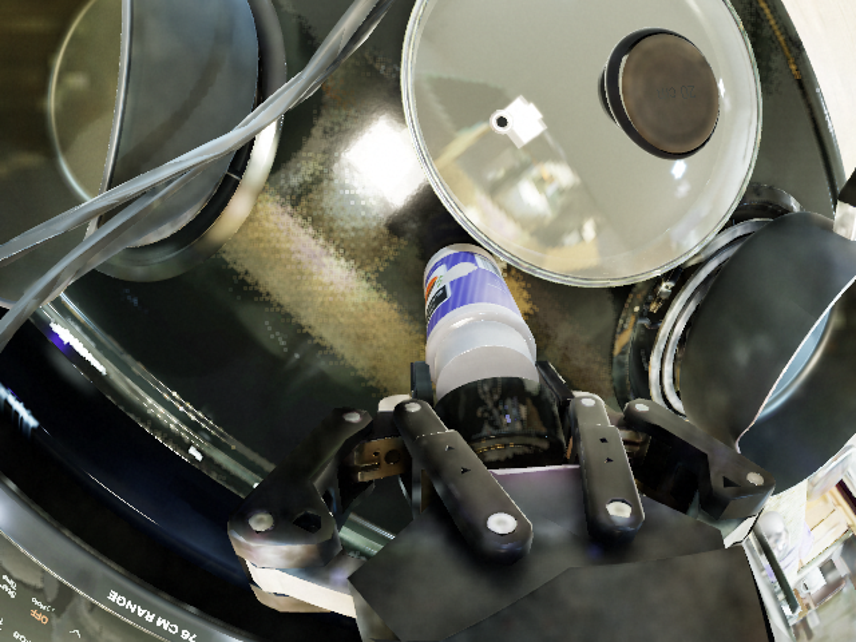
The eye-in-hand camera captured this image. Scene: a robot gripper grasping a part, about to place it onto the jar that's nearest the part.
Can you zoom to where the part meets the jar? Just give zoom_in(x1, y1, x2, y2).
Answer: zoom_in(340, 280, 560, 500)
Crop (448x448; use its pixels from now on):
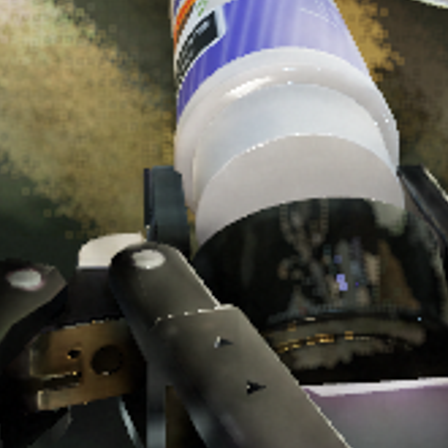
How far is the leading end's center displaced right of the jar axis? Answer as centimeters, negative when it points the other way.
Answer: 0.02
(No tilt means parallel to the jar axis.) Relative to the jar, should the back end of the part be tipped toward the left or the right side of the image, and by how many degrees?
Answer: Toward the right side, 3 degrees
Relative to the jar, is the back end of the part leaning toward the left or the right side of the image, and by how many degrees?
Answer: Toward the left side, 3 degrees
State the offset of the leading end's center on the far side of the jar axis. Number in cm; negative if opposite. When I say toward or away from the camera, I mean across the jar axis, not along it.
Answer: 0.47
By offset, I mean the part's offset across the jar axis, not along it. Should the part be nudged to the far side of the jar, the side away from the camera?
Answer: No
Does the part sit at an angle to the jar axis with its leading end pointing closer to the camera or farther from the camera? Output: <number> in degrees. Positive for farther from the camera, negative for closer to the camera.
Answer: -15
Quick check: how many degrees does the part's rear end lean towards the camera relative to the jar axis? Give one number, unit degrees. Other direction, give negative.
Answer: -15
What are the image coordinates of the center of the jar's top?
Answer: (301, 224)
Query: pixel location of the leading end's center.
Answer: (313, 272)
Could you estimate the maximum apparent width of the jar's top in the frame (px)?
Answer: 212 px
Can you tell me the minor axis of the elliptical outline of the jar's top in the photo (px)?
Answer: 164 px
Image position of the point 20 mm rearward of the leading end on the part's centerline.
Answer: (327, 376)
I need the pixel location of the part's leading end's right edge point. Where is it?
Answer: (437, 249)
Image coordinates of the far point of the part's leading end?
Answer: (327, 328)
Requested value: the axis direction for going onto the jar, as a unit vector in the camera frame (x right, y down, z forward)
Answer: [-0.01, -0.48, 0.88]
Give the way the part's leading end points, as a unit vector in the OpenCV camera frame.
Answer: [-0.02, -0.70, 0.71]
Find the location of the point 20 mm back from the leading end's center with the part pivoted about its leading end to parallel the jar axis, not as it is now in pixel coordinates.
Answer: (331, 357)
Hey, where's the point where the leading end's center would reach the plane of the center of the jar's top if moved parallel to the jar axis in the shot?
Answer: (307, 243)
